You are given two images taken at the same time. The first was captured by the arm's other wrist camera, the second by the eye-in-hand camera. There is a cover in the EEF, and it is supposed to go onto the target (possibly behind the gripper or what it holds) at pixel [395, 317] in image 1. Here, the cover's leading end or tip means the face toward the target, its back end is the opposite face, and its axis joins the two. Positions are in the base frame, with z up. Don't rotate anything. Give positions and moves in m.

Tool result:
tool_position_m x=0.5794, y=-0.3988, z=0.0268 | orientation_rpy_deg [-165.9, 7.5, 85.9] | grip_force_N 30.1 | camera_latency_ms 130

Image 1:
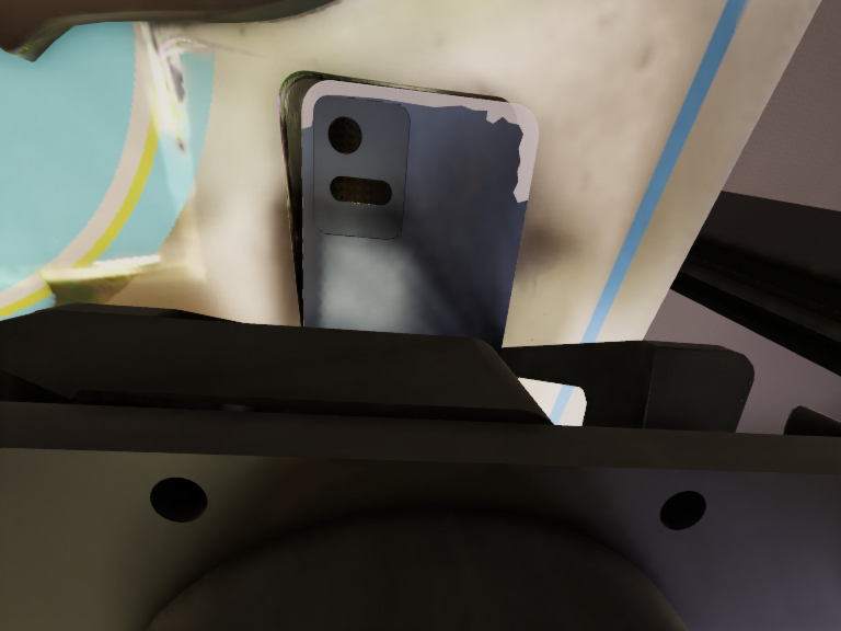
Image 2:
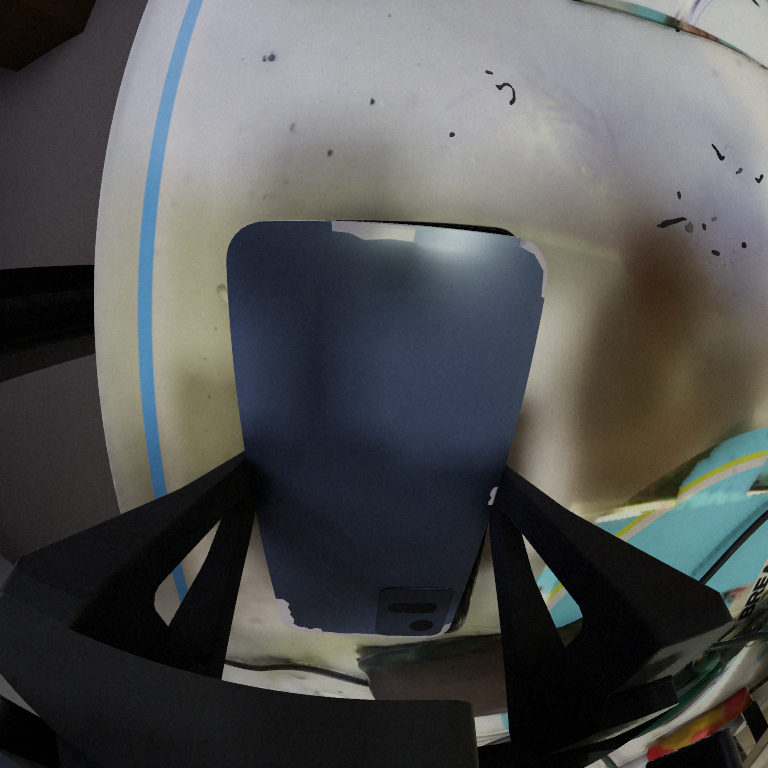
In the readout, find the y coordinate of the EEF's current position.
-0.3988

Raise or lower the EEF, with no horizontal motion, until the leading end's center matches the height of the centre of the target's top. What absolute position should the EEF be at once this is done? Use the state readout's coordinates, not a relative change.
x=0.5794, y=-0.3988, z=0.0032
